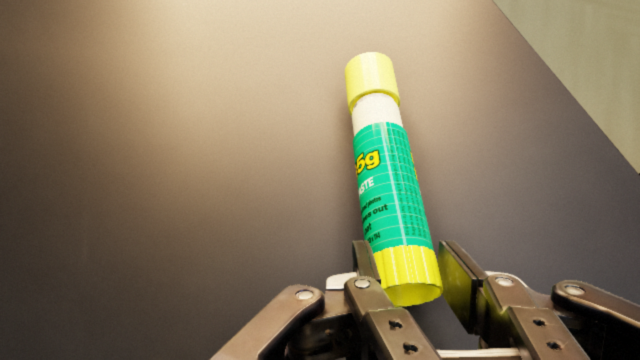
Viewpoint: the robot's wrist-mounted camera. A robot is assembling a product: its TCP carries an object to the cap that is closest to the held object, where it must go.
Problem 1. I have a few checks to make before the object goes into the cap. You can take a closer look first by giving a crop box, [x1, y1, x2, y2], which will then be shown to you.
[230, 70, 480, 320]
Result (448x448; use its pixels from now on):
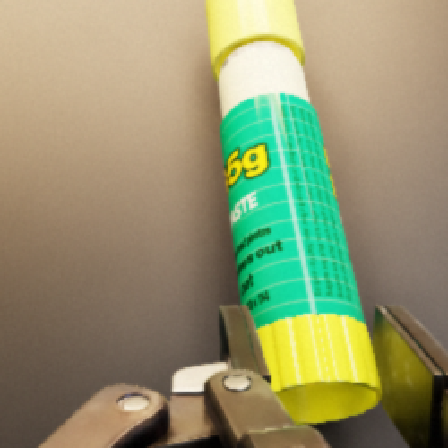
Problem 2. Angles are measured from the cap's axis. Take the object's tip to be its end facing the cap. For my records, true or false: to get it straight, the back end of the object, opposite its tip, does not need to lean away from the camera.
False
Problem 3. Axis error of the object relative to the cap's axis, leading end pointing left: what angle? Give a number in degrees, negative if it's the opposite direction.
1
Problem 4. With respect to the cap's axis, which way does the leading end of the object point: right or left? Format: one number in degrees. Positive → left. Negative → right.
1
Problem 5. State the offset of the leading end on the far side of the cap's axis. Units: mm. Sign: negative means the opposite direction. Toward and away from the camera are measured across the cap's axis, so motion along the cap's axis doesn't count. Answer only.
-1
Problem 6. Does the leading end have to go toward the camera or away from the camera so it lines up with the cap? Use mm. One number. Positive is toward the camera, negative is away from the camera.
-1
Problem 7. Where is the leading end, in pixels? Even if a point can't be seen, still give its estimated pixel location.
[258, 68]
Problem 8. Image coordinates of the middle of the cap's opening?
[258, 66]
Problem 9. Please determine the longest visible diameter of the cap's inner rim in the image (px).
87 px
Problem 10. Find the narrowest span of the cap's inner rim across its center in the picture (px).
54 px
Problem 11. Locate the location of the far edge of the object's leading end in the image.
[262, 94]
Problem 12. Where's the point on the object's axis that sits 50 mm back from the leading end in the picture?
[280, 195]
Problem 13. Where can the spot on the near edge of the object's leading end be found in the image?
[253, 40]
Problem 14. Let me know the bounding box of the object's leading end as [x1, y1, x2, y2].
[220, 39, 296, 95]
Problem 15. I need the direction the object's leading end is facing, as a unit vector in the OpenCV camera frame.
[-0.04, -0.82, 0.57]
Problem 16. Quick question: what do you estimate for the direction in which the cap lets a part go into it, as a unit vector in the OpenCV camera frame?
[-0.05, -0.87, 0.49]
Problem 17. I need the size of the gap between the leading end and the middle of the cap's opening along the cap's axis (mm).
1 mm
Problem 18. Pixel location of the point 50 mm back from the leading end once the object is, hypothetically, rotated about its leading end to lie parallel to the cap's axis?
[279, 203]
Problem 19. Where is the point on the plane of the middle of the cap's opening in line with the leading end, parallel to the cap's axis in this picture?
[257, 65]
